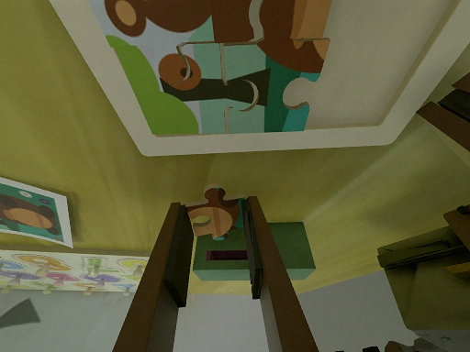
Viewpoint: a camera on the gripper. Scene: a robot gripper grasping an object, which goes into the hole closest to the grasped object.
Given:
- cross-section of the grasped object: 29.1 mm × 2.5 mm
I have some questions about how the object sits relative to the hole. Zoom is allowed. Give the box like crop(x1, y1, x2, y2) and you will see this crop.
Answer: crop(180, 150, 290, 260)
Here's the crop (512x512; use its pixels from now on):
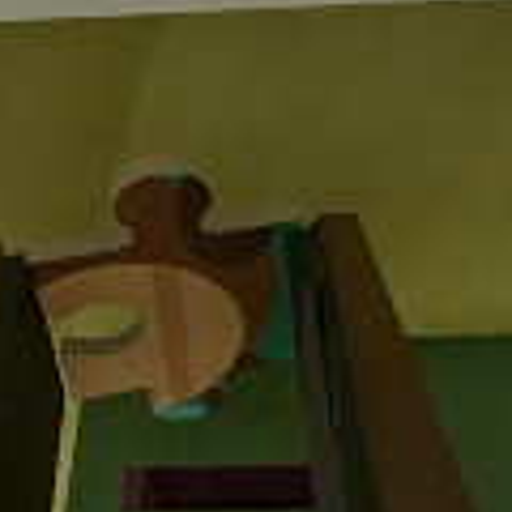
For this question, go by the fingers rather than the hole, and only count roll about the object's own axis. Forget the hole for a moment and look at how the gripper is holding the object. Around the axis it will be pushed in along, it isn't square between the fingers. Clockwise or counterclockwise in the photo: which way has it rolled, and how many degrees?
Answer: counterclockwise, 6 degrees
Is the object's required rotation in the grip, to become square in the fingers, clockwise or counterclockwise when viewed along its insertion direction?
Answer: Clockwise
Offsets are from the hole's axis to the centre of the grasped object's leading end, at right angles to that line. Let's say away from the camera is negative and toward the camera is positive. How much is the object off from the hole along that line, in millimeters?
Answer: -6.9 mm
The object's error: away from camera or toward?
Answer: Away from the camera.
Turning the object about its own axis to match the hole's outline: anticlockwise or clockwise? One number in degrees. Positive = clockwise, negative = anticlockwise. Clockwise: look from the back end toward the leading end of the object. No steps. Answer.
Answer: 12
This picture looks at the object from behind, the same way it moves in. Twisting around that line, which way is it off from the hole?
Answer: Counterclockwise.
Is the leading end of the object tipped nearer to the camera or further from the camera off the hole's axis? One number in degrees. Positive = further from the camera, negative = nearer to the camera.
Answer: -4
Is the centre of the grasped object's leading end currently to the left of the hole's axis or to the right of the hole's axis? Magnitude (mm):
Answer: Left, 5.6 mm
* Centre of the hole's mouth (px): (249, 487)
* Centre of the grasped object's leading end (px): (190, 409)
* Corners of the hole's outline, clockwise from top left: (144, 469), (356, 465), (359, 506), (140, 509)
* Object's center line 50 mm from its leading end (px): (157, 164)
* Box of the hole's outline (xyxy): [140, 465, 359, 509]
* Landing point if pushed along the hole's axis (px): (203, 453)
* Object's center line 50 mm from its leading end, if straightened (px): (129, 197)
